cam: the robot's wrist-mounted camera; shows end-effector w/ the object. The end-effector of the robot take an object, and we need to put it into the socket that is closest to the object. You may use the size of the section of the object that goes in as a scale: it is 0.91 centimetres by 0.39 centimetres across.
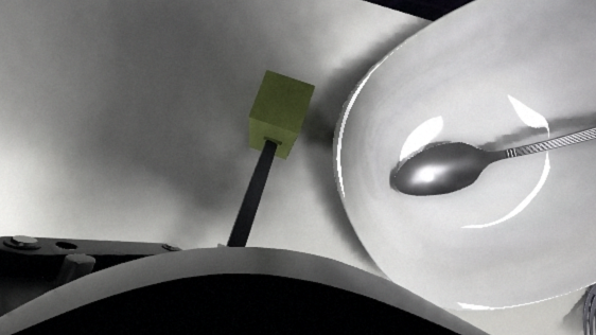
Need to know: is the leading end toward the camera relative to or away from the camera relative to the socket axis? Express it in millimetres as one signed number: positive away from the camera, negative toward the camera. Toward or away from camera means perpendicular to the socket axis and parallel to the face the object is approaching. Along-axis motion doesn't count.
0.1

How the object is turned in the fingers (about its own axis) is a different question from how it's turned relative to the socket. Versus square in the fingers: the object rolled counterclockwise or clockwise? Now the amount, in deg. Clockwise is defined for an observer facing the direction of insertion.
Unclear from this view: probably between 44 degrees clockwise and 7 degrees clockwise. I'd look again from closer, or from another side.

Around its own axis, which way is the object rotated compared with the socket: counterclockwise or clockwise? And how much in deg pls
Unclear from this view: probably between 26 degrees clockwise and 12 degrees counterclockwise. A closer look or another angle would help.

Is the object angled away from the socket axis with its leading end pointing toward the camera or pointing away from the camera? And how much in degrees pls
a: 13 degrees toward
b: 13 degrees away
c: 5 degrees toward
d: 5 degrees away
d

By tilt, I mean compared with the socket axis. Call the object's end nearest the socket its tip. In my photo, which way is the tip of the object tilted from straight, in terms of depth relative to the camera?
Away from the camera

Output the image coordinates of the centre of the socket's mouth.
(272, 140)

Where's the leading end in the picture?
(272, 141)

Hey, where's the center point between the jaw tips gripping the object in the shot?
(229, 266)

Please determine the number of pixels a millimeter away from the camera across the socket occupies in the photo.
0.5

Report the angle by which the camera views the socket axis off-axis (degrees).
70

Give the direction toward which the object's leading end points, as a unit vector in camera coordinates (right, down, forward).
[0.32, -0.90, 0.30]

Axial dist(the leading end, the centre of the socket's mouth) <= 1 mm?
Yes

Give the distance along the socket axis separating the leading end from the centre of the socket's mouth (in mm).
0.9

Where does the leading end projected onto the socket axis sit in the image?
(272, 141)

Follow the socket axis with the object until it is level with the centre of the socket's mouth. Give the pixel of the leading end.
(272, 140)

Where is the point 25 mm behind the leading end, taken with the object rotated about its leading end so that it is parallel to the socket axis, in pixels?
(260, 175)
